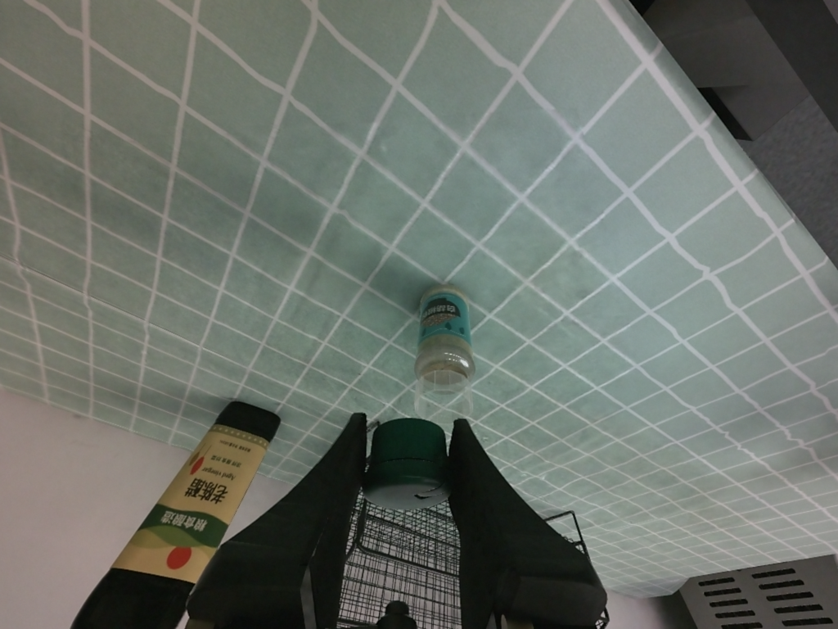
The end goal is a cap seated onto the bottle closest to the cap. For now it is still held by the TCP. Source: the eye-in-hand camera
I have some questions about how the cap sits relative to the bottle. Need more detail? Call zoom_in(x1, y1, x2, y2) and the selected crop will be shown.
zoom_in(290, 330, 510, 550)
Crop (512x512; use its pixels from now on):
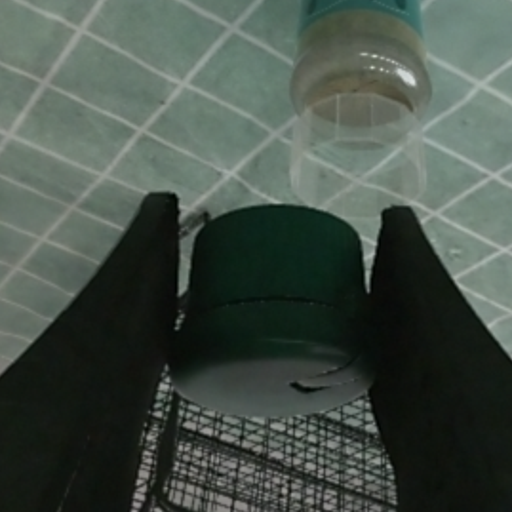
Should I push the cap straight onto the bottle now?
No. Swing the cap's back end 4.6° left and 3.8° closer to the camera, pivoting on its leading end. Move the cap 16 mm right and 7 mm farther from the camera. Then push it straight on.
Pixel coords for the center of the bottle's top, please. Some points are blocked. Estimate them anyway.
x=358, y=181
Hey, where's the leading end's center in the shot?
x=277, y=247
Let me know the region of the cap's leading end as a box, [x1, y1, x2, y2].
[193, 203, 362, 285]
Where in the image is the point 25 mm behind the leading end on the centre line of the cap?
x=275, y=391
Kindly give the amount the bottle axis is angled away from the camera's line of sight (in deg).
54.4°
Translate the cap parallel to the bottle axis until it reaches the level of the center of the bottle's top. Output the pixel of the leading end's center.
x=287, y=157
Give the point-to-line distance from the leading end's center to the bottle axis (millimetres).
18 mm
